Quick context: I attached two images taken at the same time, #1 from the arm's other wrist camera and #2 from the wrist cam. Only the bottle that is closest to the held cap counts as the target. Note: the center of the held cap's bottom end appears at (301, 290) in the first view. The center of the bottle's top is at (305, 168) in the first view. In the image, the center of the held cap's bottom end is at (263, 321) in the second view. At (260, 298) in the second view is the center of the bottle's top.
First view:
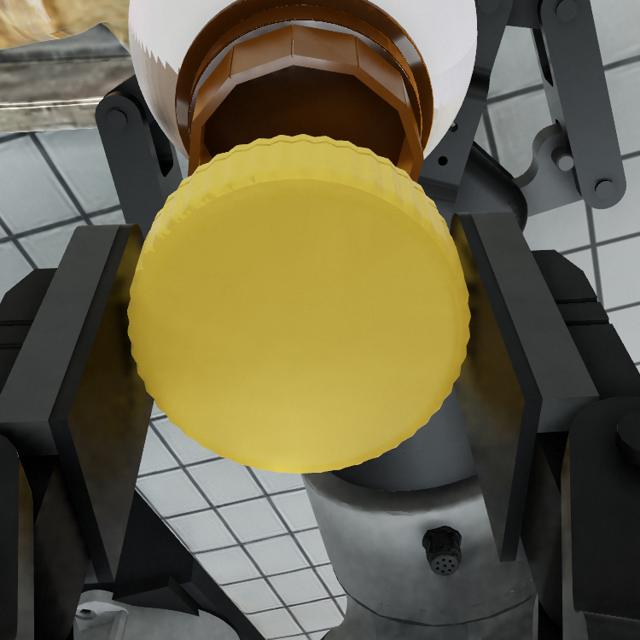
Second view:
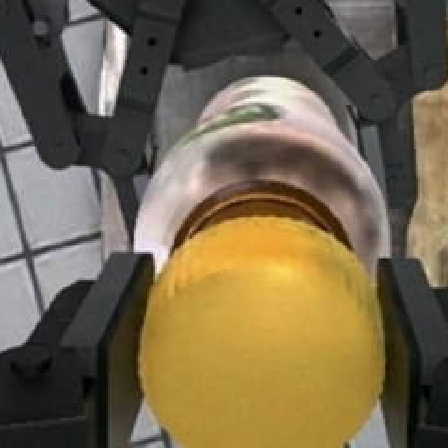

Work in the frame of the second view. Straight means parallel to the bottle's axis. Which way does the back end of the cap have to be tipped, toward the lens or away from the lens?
Toward the lens

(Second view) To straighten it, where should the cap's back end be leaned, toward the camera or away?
It should be leaned toward the camera.

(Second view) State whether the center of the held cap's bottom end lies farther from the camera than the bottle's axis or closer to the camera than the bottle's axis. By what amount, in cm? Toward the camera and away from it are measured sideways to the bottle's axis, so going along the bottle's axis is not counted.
Closer, 0.32 cm

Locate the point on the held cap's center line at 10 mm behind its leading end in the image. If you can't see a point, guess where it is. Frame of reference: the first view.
(301, 326)

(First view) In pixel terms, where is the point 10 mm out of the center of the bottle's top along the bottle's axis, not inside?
(305, 207)

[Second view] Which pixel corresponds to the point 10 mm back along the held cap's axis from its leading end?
(262, 358)

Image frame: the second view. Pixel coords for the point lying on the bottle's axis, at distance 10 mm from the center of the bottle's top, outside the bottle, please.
(259, 314)

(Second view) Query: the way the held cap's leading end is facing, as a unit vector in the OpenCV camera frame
[0.00, -0.24, 0.97]

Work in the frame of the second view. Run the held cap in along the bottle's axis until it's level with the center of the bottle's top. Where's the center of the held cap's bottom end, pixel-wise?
(264, 281)

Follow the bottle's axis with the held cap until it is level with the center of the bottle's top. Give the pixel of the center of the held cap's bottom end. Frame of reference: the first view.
(302, 187)

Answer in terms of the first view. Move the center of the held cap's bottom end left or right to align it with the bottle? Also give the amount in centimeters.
Right, 0.05 cm
